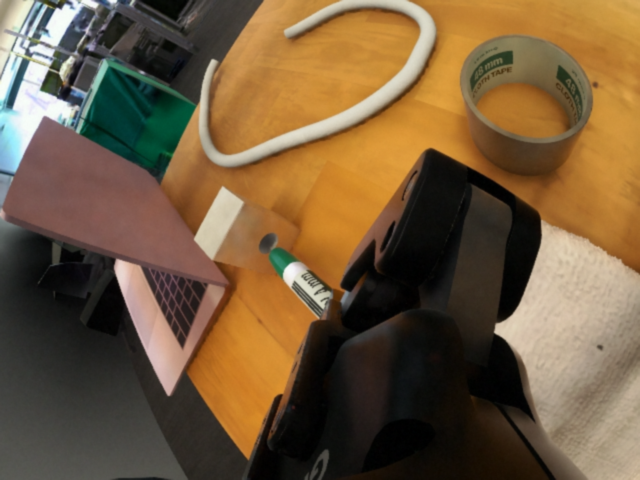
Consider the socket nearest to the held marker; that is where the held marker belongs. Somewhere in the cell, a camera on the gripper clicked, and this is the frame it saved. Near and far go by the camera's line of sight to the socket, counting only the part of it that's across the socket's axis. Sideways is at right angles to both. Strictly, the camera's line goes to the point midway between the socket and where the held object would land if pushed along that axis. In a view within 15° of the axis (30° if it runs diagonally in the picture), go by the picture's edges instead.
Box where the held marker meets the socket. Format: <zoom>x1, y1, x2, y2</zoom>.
<zoom>230, 200, 370, 340</zoom>
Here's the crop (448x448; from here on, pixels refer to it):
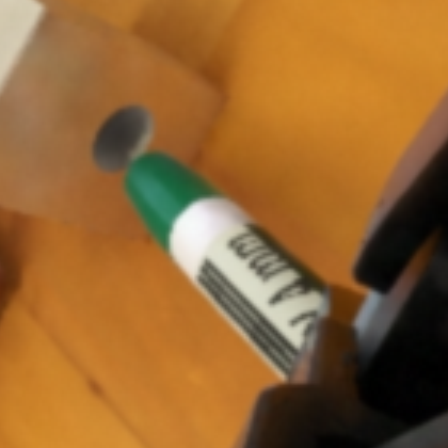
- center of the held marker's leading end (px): (149, 176)
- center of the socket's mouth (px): (123, 139)
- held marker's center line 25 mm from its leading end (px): (190, 220)
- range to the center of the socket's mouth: 23.1 cm
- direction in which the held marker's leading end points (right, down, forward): [-0.47, -0.33, 0.82]
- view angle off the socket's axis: 49°
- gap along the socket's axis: 0.0120 m
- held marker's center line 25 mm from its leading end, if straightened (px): (218, 233)
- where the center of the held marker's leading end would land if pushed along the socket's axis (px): (119, 151)

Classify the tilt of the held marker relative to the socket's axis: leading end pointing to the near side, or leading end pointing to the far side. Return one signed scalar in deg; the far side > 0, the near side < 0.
21

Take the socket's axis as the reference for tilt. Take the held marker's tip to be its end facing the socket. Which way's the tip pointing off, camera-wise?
Away from the camera.

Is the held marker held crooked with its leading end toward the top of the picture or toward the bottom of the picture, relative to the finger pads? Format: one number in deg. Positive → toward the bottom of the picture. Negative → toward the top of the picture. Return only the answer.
-1
